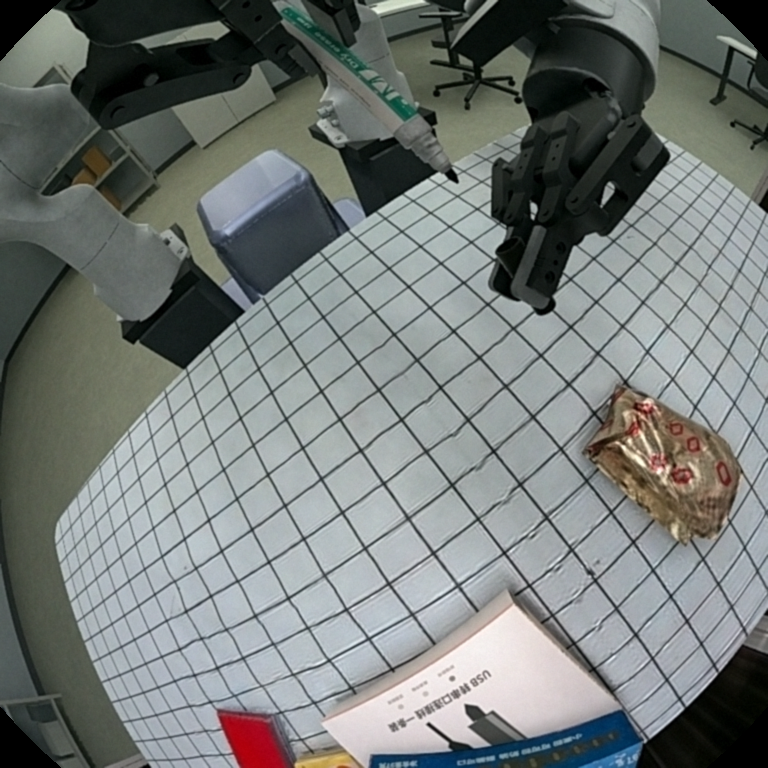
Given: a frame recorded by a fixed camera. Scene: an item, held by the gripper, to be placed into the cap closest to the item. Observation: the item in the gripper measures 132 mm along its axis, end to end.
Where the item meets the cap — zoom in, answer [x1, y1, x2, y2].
[370, 80, 550, 260]
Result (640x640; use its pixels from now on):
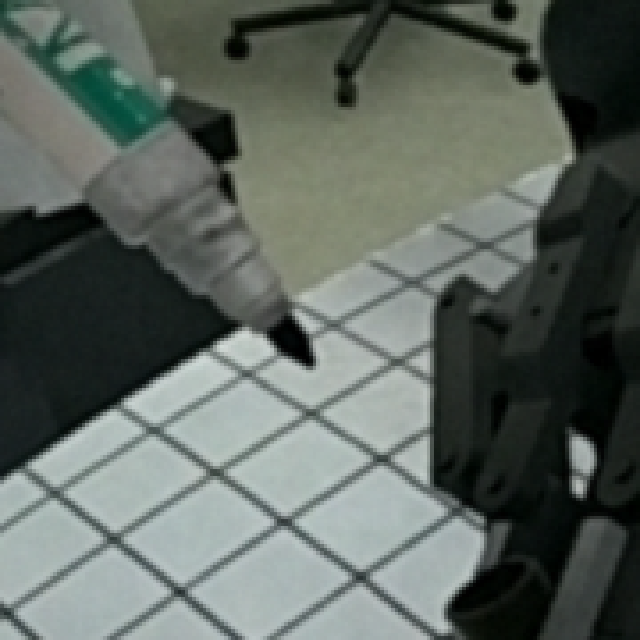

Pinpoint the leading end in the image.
[313, 367]

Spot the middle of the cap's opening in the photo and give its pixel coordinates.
[488, 587]

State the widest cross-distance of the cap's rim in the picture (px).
88

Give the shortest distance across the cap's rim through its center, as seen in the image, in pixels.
30

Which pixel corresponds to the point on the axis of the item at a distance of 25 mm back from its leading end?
[189, 224]

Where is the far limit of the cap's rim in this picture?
[479, 574]

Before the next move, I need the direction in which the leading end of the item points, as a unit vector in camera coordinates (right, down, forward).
[0.66, 0.65, 0.38]

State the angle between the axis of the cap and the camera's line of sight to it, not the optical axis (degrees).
70

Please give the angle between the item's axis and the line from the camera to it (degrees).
85

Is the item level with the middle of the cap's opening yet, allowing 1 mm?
no

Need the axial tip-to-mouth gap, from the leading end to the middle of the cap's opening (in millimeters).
40

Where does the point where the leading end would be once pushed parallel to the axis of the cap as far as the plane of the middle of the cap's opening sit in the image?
[481, 599]

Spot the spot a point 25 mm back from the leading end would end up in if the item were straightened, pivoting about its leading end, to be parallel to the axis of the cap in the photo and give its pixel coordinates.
[192, 221]

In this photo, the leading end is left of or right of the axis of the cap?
left

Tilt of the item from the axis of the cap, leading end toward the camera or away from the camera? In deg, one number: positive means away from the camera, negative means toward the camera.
-2

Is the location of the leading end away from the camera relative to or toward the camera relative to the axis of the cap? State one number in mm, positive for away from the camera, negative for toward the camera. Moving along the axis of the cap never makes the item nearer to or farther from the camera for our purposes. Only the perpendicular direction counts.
-3

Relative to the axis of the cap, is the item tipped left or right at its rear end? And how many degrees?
1 degree left
